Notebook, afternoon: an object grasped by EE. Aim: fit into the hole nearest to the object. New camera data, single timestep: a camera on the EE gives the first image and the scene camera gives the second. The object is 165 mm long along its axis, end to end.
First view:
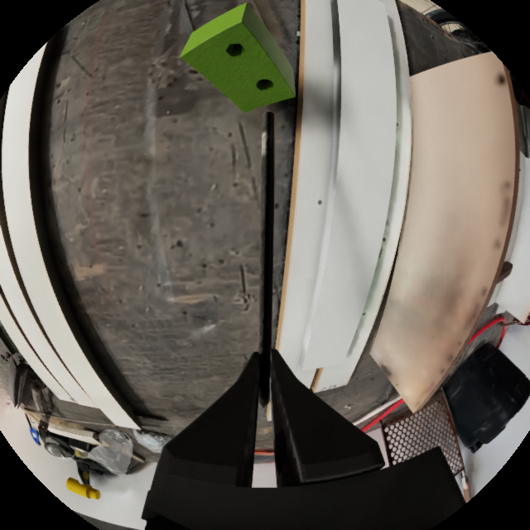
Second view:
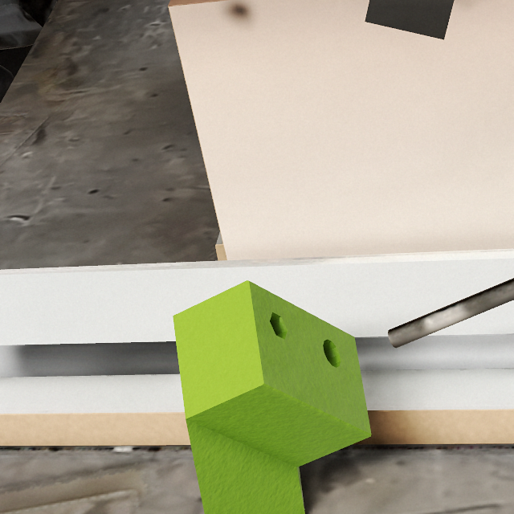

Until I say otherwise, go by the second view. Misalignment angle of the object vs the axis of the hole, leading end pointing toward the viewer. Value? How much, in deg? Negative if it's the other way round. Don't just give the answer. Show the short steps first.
If it were straight, the object would be seen about 64° from end-on
It's seen about 66° from end-on
Its rear end leans 66 - 64 = 2° away from the viewer, so its leading end points toward the viewer
Final answer: 2

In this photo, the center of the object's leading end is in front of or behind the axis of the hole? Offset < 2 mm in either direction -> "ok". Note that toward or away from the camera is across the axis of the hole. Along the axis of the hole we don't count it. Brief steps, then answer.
The second view: leading end at (393, 338), hole at (331, 353)
The first view: leading end at (268, 115), hole at (264, 85)
Let g be the gap along the axis, d the offset away from the second view's camera, and s the offset downward in the second view
s ≈ 4.0 mm
In the second view it looks 21.2 mm out along the axis: 0.89 g + 0.46 d = 21.2
In the first view it looks 2.6 mm across the axis (right is positive): 0.86 d - 0.51 s = 2.6
Solving: g = 21.0 mm, d = 5.4 mm
Final answer: behind

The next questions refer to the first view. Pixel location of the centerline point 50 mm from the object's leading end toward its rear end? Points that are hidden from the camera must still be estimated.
(267, 193)

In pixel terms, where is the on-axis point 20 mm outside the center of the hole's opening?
(264, 106)

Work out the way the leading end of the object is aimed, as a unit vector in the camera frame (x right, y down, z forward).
[0.01, -1.00, -0.01]

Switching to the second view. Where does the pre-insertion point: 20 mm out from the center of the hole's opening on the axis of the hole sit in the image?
(379, 332)

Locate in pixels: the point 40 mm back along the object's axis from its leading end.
(494, 297)

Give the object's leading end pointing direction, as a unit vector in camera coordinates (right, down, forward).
[-0.81, 0.37, 0.45]

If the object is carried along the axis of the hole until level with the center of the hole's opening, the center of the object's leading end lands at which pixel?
(343, 360)

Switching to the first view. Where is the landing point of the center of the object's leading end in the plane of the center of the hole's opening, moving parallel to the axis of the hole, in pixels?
(268, 92)
